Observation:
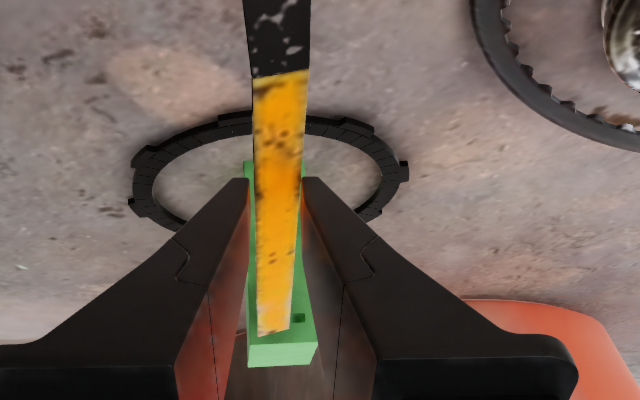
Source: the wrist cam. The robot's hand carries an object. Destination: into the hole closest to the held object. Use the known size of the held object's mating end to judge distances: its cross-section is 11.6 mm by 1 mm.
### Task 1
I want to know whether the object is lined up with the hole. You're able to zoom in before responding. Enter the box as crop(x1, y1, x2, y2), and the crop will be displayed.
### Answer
crop(200, 280, 320, 400)
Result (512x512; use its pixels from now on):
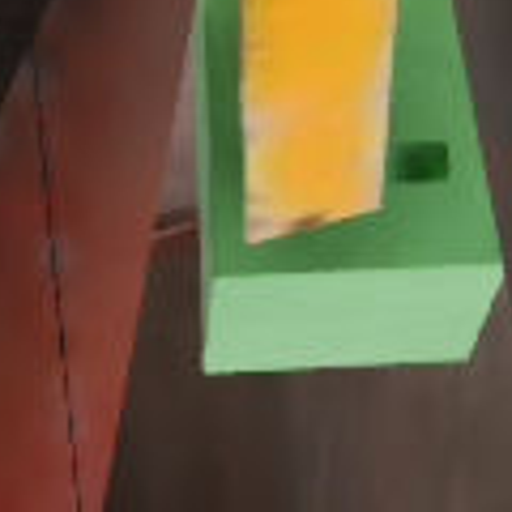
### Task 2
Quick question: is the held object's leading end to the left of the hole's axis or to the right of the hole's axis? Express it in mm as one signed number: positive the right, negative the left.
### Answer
-3.5
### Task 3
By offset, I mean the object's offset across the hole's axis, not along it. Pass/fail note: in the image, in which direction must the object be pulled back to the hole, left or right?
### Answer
Right
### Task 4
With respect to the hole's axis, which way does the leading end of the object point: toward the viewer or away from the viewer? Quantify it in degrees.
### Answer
Toward, 4°
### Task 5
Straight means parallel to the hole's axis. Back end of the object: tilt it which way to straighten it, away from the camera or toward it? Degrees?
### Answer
Toward the camera, 4°
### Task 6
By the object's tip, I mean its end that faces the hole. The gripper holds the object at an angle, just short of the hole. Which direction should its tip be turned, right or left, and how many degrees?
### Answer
Left, 4 degrees
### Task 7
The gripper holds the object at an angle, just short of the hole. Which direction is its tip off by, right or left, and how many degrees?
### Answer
Right, 4 degrees
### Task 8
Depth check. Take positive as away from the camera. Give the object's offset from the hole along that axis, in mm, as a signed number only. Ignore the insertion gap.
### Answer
-8.3
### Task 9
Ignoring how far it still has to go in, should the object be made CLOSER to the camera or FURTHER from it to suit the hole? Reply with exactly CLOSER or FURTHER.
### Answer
FURTHER
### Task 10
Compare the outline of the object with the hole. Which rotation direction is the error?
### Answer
Counterclockwise
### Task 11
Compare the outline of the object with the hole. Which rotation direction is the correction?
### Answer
Clockwise
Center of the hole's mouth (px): x=368, y=164
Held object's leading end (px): x=313, y=221
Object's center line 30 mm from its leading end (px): x=314, y=77
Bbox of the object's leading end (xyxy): [244, 198, 380, 245]
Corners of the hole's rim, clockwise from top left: x=285, y=147, x=447, y=140, x=450, y=180, x=287, y=187
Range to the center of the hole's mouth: 25.8 cm
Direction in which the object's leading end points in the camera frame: [-0.06, 0.52, 0.85]
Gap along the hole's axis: 7.7 mm
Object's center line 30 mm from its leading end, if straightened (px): x=335, y=106
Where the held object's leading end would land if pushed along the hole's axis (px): x=308, y=247
